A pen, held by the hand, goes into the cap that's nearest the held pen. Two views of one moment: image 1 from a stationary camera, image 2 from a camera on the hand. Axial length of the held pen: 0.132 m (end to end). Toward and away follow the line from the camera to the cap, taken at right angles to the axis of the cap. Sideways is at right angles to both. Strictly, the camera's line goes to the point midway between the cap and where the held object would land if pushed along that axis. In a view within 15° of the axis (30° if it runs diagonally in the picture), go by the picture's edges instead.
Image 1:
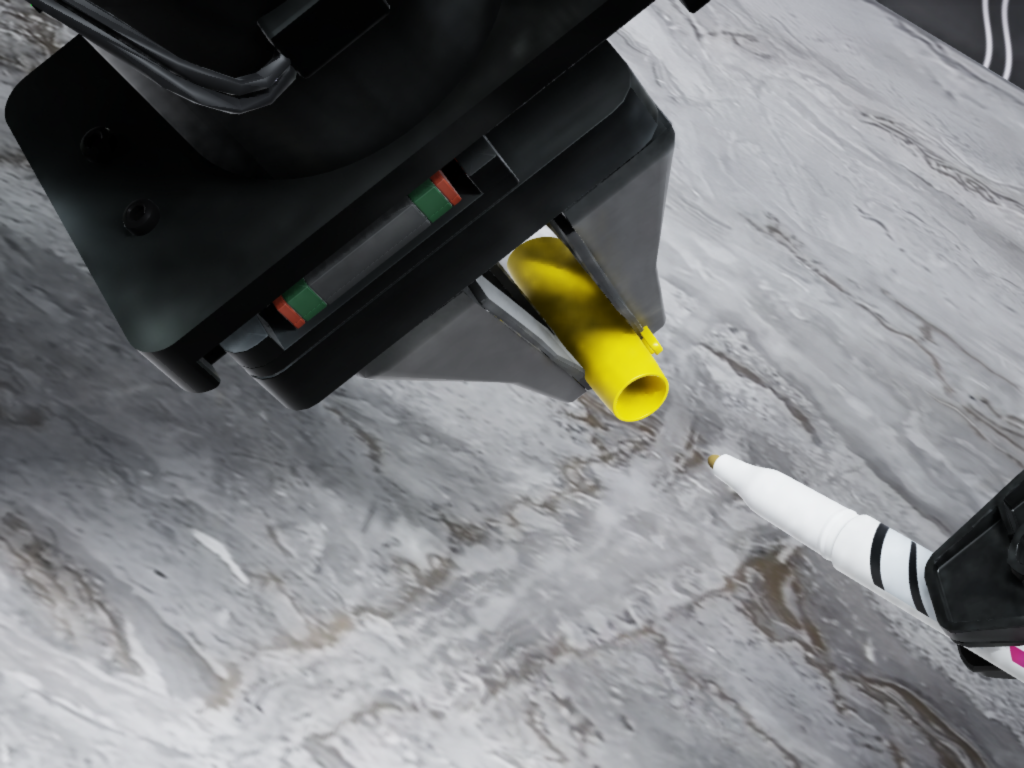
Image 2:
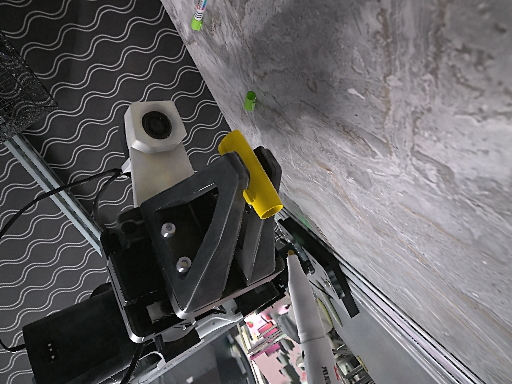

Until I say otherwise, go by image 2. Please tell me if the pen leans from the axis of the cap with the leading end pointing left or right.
Right
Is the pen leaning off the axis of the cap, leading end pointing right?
Yes
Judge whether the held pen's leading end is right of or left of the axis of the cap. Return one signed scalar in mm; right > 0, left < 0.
-1.3
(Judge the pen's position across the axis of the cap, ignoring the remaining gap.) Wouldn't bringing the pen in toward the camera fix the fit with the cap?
No
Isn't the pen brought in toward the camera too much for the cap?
Yes
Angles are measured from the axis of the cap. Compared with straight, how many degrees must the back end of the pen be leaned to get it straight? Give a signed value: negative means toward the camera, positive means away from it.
+11°
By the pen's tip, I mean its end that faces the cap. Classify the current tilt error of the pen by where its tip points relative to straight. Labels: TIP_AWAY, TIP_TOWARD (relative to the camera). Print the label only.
TIP_AWAY
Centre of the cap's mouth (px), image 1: (641, 397)
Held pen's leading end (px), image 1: (709, 457)
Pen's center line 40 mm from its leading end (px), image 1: (888, 563)
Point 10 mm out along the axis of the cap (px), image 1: (668, 435)
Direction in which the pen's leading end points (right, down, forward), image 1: [-0.65, -0.40, 0.64]
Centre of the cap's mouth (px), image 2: (272, 211)
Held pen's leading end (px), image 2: (290, 249)
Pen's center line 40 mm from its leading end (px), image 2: (320, 366)
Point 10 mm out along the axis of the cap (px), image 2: (284, 232)
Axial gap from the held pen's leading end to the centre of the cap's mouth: 17.6 mm
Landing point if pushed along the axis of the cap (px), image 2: (268, 211)
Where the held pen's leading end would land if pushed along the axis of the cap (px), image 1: (659, 391)
